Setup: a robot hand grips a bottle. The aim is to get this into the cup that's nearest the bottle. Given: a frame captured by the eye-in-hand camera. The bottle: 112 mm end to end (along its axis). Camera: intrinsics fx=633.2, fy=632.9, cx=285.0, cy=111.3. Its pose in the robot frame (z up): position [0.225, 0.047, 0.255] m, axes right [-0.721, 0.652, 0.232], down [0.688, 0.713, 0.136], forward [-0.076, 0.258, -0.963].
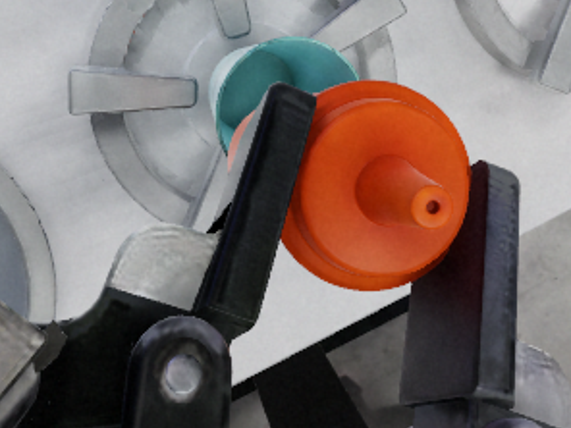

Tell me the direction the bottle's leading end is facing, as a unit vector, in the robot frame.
[0.06, 0.16, -0.98]

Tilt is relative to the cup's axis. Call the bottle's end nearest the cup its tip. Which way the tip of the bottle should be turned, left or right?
It should be turned to the left.

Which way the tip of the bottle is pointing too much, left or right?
It points too much to the right.

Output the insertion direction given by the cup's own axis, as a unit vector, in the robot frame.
[0.00, 0.00, -1.00]

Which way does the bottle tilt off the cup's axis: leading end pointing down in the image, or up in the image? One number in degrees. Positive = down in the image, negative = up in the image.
+9

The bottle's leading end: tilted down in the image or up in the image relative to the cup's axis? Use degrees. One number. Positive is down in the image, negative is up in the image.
+9

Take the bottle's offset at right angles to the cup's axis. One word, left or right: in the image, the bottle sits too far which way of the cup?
left

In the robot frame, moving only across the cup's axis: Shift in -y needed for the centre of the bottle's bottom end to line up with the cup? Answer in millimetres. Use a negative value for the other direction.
+5.9

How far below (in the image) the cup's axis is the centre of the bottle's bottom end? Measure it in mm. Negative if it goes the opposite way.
+12.1

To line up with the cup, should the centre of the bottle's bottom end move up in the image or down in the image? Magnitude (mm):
up, 12.1 mm

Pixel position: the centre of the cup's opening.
(293, 114)

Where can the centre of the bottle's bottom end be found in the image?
(285, 159)

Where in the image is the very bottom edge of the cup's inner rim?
(293, 187)

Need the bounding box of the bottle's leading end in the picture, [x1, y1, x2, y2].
[227, 101, 342, 218]

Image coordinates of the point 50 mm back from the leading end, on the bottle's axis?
(324, 171)

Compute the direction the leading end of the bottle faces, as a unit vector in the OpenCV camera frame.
[-0.17, 0.02, 0.99]

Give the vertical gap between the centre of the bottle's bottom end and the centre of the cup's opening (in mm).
9.0 mm

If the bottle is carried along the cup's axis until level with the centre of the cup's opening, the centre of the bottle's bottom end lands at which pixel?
(279, 153)

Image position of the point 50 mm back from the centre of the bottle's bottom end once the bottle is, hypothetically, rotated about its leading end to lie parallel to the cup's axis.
(338, 206)

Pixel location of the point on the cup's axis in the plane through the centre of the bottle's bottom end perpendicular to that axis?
(301, 119)
